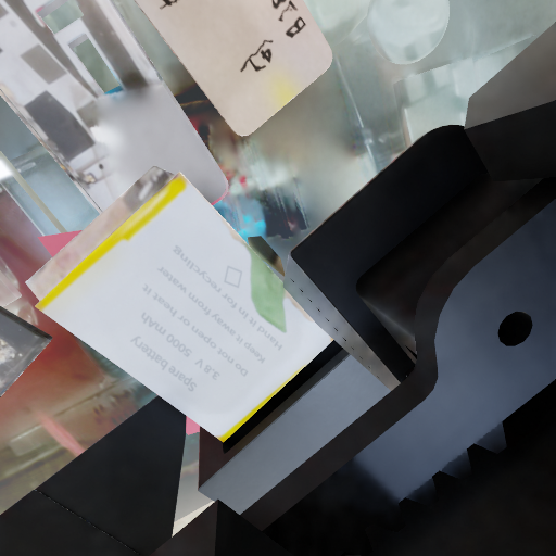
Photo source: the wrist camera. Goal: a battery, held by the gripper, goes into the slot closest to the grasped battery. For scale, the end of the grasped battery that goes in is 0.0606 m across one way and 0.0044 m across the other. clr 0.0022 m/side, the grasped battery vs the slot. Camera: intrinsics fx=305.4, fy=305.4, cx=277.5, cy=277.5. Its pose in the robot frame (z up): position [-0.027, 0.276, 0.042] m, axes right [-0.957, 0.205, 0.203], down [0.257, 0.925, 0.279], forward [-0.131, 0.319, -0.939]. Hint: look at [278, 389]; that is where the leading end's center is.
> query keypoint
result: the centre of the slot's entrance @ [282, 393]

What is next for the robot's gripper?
It's lined up and straight, so guide it straight in.
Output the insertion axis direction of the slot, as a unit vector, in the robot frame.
[-0.47, 0.88, 0.00]
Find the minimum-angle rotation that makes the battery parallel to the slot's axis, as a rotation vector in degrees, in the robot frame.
[0, 0, -1]
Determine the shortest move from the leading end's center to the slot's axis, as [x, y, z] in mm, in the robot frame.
[0.3, 0.2, -0.4]
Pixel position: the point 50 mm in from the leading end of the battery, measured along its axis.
[186, 307]
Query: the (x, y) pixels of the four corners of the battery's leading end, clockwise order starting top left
[224, 434], [330, 338], [334, 342], [225, 442]
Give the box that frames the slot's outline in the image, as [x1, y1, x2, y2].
[222, 335, 346, 455]
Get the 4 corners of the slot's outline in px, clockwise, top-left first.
[222, 438], [337, 335], [346, 345], [223, 455]
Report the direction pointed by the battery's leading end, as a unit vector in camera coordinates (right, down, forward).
[0.64, 0.69, 0.35]
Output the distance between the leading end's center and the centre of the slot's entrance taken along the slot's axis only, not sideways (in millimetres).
3.0 mm
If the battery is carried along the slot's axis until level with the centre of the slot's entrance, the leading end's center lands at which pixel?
[283, 393]
